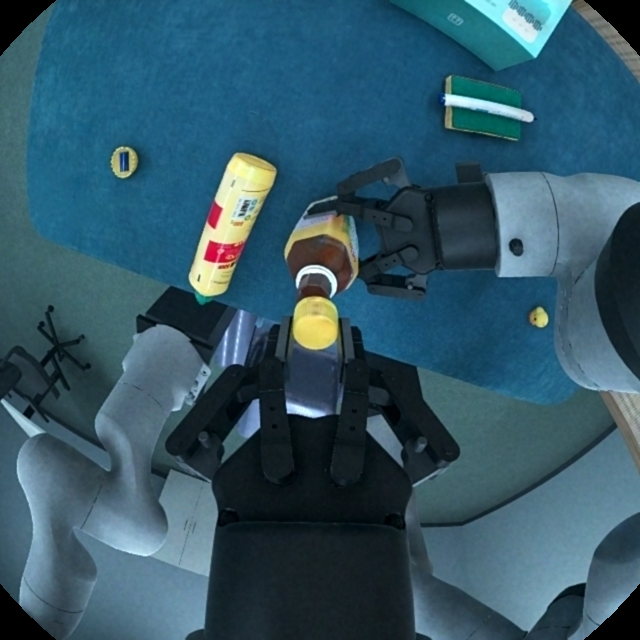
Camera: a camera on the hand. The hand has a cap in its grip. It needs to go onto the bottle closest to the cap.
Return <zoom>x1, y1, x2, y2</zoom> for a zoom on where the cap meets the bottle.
<zoom>280, 250, 380, 350</zoom>
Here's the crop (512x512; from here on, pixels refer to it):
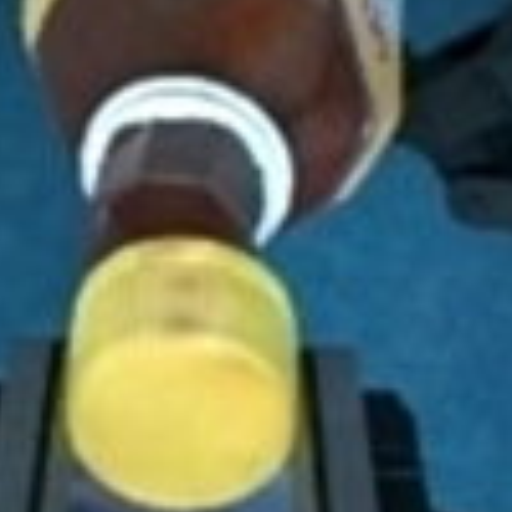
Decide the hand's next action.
Swing the cap's rear end 4.9° left and 3.6° to the near side, pivoting on its leading end. Shift the cap 0.34 cm left and 0.75 cm to the near side. Then guide it straight on.
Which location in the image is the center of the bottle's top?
[169, 248]
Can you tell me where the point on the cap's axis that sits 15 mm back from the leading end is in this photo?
[177, 406]
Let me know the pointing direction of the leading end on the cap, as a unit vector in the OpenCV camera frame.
[0.02, -0.65, 0.76]
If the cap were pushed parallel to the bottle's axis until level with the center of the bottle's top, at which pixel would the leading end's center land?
[186, 300]
